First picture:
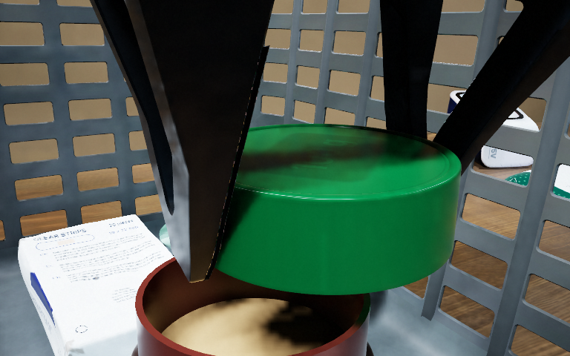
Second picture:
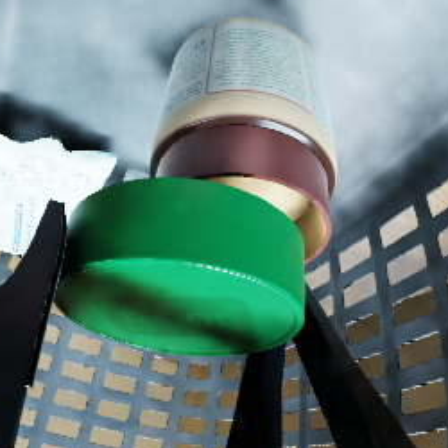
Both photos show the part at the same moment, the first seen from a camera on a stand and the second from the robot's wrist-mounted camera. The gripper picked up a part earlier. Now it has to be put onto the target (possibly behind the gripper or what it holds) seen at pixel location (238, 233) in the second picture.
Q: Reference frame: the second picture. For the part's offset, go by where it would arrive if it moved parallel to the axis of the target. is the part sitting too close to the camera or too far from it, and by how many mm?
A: too close to the camera, 9.5 mm
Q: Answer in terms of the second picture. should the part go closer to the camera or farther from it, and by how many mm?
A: farther from the camera, 9.5 mm
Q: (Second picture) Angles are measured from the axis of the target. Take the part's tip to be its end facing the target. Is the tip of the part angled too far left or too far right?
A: Too far left
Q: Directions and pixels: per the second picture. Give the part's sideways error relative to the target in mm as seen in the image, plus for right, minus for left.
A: -15.6 mm
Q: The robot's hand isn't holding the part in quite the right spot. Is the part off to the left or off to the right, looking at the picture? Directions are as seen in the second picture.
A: It's off to the left.
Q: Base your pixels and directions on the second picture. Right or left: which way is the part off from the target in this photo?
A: It's off to the left.
